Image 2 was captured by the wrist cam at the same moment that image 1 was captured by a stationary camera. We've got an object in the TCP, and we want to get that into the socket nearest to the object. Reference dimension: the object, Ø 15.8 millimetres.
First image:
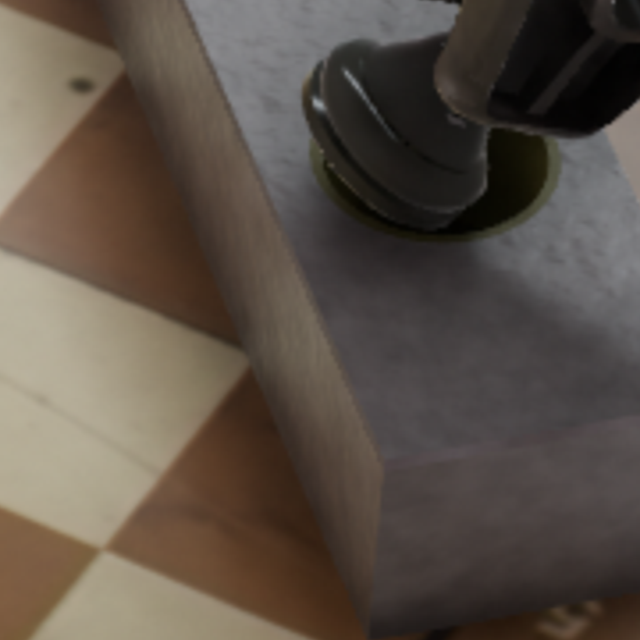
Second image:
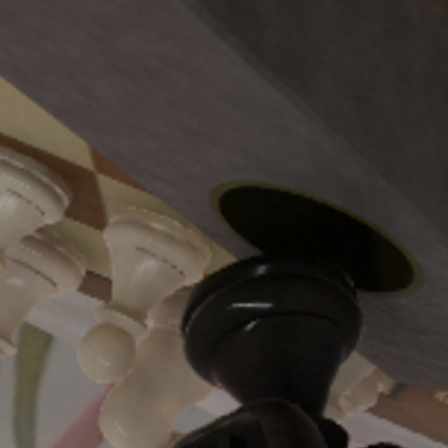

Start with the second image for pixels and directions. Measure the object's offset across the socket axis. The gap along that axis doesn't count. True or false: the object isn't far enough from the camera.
False
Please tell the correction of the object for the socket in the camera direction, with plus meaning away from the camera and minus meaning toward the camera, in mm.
-6.7 mm
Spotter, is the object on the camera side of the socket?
No
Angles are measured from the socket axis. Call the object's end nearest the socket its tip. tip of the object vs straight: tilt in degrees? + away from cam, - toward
+25°
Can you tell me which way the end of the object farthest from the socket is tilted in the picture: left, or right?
Right
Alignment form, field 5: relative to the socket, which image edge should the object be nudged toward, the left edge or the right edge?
Right edge
